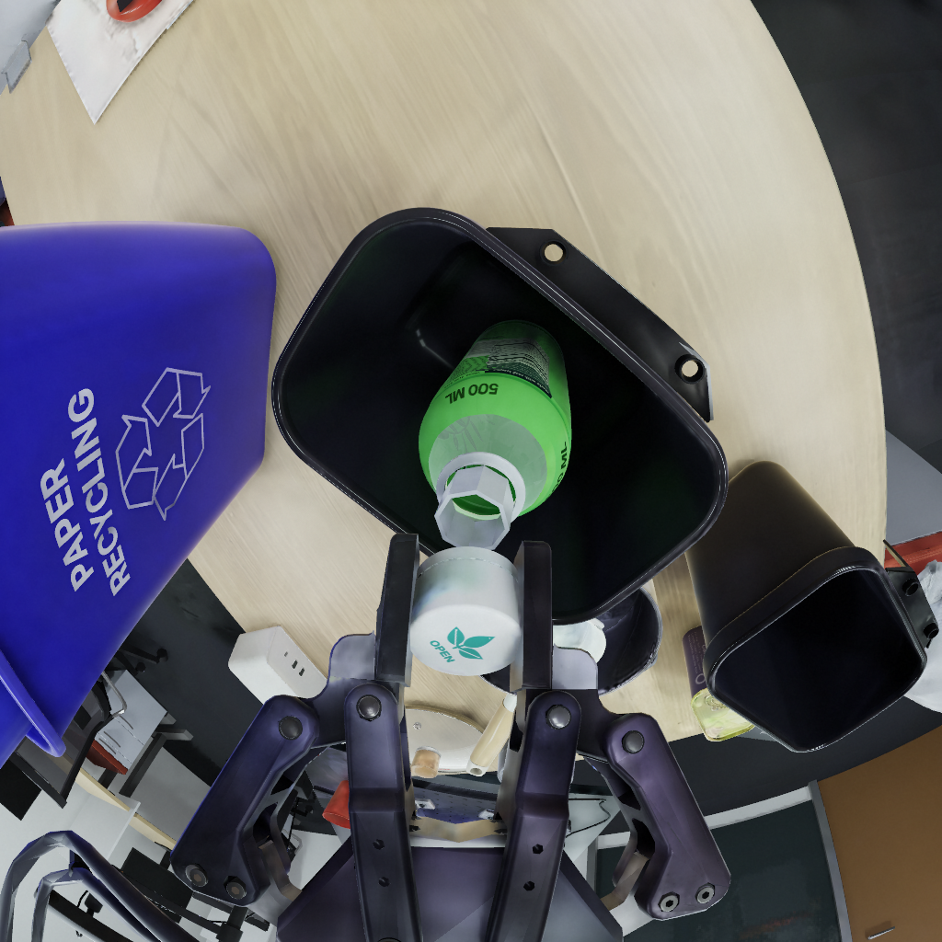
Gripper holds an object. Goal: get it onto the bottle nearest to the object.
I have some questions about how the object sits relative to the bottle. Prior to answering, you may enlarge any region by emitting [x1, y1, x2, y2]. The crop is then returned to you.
[390, 440, 610, 660]
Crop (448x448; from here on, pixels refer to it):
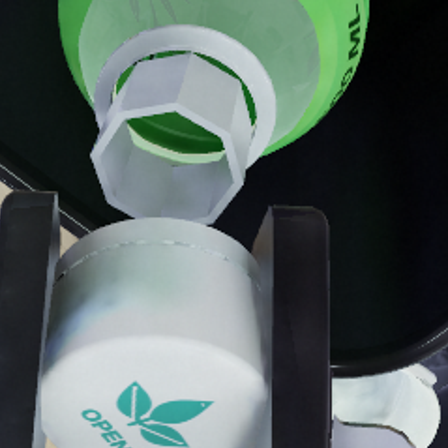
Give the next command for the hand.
Swing the object's back end 9° left and 4° closer to the camera, pivoting on its leading end. Move the object 3.6 mm left and 2.2 mm closer to the camera. Then slide it straight on.
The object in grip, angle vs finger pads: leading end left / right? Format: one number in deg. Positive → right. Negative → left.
0
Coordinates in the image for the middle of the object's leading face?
[157, 296]
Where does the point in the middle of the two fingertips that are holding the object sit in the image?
[161, 221]
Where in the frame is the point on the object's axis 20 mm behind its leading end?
[154, 414]
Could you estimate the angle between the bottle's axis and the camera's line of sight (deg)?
34°
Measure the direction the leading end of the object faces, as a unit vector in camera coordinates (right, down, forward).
[0.01, -0.54, 0.84]
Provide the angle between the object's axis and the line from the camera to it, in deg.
46°
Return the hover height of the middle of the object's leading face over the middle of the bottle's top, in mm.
27.2 mm
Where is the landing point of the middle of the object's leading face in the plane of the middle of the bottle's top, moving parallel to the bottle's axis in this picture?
[185, 186]
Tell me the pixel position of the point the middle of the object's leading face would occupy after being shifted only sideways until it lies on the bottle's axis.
[134, 278]
